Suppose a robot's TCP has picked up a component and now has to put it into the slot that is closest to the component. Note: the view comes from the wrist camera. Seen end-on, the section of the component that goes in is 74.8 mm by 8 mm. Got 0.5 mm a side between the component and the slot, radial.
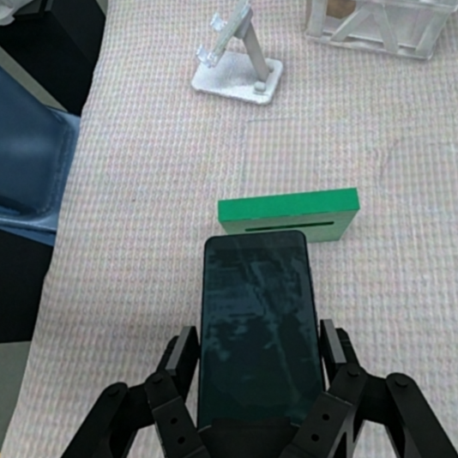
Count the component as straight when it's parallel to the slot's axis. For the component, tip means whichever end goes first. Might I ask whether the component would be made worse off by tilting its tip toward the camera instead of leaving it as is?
No

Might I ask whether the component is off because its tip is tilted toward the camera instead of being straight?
No

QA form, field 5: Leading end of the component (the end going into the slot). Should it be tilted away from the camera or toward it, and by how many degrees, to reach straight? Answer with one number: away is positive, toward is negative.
-10°

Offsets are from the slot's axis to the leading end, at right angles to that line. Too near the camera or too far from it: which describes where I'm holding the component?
Too near the camera.

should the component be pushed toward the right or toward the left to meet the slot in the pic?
toward the right

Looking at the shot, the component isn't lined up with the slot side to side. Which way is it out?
Left
